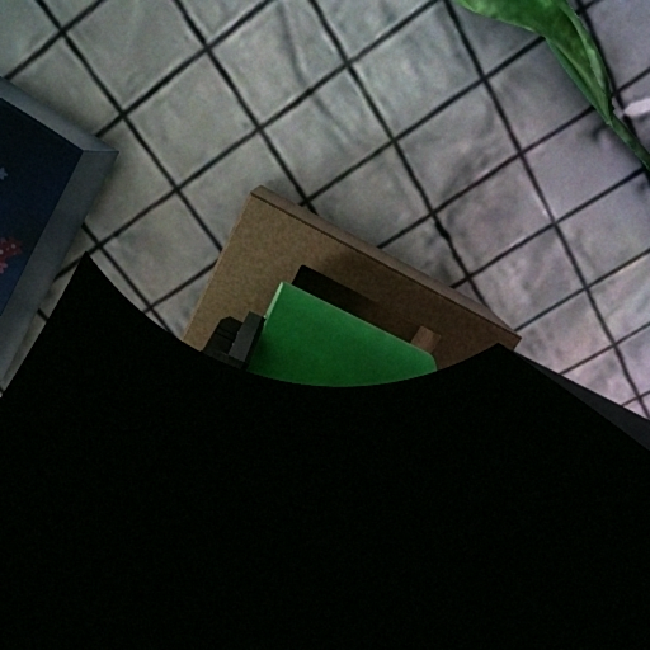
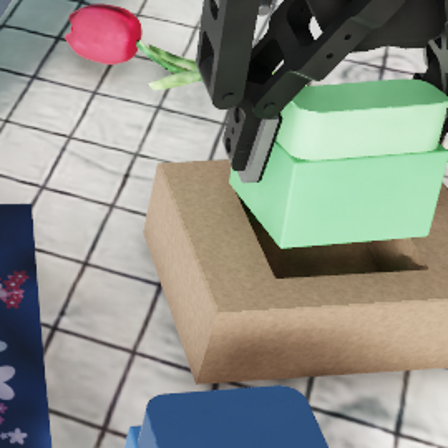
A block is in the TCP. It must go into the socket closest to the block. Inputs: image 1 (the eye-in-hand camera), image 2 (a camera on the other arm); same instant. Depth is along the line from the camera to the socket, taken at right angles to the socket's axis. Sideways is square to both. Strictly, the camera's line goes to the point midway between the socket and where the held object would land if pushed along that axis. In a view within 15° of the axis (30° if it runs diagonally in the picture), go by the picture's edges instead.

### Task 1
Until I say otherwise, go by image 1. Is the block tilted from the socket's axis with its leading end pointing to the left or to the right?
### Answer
Left

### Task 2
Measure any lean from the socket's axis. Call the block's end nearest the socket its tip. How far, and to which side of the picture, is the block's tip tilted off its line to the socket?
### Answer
6.0° to the left

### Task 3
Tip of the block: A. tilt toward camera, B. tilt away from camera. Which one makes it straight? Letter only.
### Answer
A

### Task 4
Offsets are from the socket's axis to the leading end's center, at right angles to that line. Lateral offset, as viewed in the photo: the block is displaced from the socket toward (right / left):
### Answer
Left

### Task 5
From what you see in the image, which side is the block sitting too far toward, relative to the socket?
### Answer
The left

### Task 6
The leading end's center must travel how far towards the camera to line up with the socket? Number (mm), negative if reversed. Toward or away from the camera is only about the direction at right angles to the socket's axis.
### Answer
+0.9
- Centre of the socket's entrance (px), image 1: [335, 367]
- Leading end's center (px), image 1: [317, 383]
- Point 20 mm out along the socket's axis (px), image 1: [337, 387]
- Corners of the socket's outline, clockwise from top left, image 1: [301, 263], [441, 336], [363, 456], [231, 396]
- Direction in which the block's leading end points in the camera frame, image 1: [-0.12, -0.11, 0.99]
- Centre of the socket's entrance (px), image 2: [325, 222]
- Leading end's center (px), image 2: [323, 208]
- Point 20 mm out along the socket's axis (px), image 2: [338, 187]
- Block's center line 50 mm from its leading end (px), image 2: [344, 97]
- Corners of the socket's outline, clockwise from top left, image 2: [229, 179], [369, 171], [429, 269], [275, 279]
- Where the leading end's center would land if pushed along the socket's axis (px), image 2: [315, 230]
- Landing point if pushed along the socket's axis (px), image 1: [316, 370]
